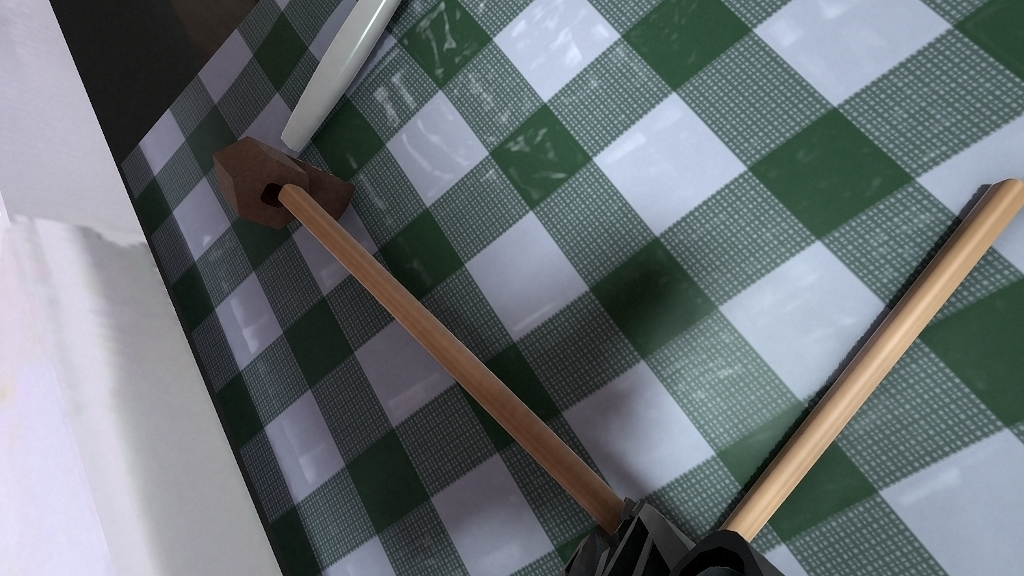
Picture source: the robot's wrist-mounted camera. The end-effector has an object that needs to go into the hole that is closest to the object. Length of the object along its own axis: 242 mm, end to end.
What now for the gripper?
Swing the object's tail end 6° left and 15° up in the image, pivoting on its leading end. Move the object 3 mm left and 2 mm down in the image. Then slide it straight in.

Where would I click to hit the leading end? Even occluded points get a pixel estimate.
[288, 192]

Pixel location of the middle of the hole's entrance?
[275, 195]

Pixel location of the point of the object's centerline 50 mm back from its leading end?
[399, 302]

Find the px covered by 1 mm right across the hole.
3.7

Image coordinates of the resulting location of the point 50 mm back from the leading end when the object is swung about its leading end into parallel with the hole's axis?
[373, 277]

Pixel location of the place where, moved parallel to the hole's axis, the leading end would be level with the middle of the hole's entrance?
[283, 187]
